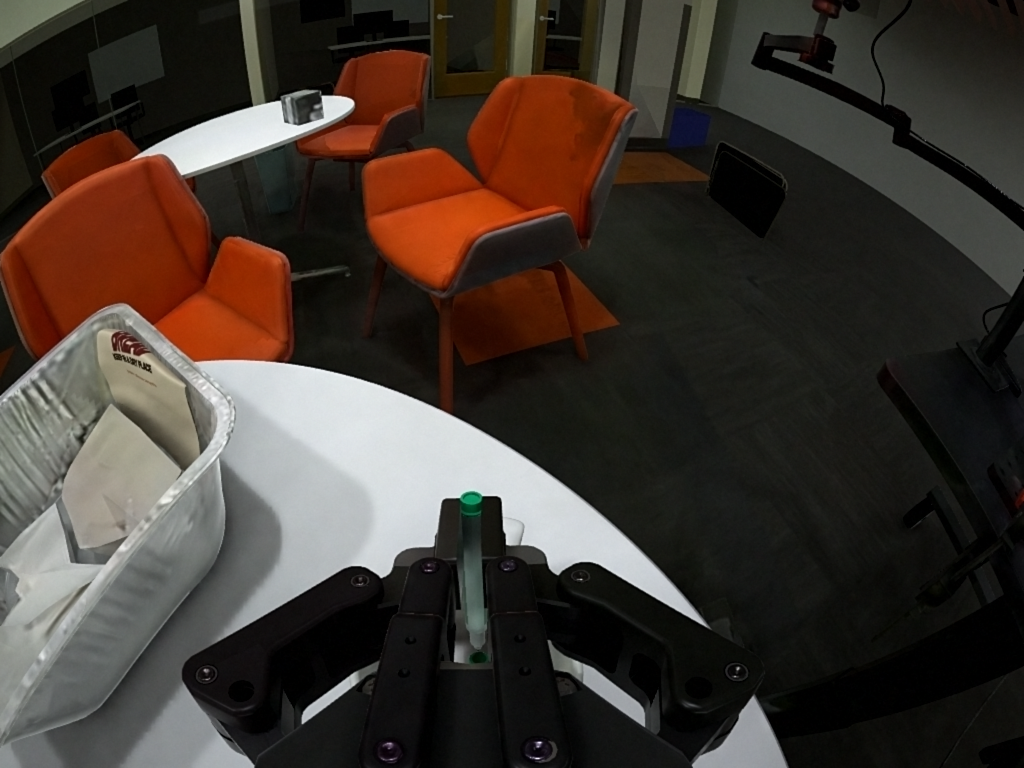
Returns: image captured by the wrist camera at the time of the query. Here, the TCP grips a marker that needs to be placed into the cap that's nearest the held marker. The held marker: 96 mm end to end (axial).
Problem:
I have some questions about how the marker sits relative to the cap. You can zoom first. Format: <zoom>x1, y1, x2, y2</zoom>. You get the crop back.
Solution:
<zoom>450, 590, 550, 690</zoom>
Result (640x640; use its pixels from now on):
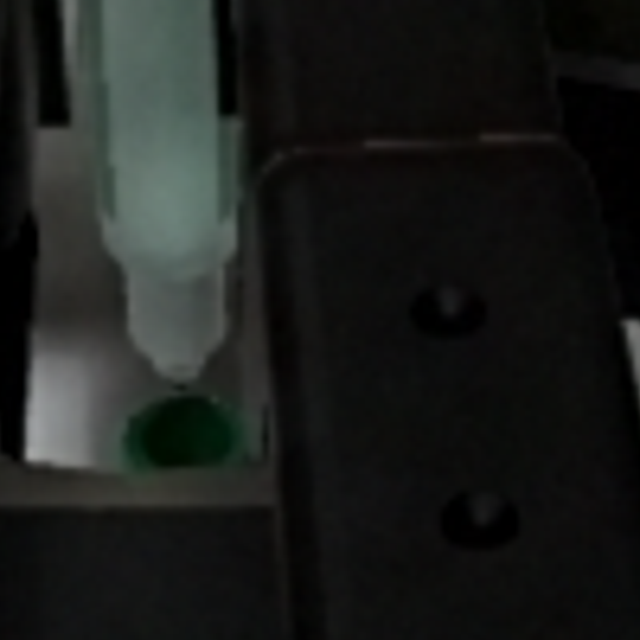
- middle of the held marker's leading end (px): [181, 386]
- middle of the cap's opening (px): [186, 439]
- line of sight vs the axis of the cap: 40.4 degrees
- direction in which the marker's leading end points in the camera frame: [-0.02, 0.92, 0.39]
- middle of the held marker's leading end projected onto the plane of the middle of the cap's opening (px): [182, 419]
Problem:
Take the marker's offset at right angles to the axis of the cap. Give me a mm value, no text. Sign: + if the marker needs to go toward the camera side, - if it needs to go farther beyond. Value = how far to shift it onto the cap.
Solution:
2.2
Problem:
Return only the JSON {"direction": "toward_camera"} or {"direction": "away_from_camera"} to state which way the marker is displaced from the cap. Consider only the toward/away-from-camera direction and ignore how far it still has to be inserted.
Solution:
{"direction": "away_from_camera"}
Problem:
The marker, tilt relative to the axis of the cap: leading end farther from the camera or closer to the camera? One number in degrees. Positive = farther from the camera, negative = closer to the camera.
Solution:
8.2
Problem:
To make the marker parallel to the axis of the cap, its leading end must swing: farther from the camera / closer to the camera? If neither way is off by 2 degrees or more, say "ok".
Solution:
closer
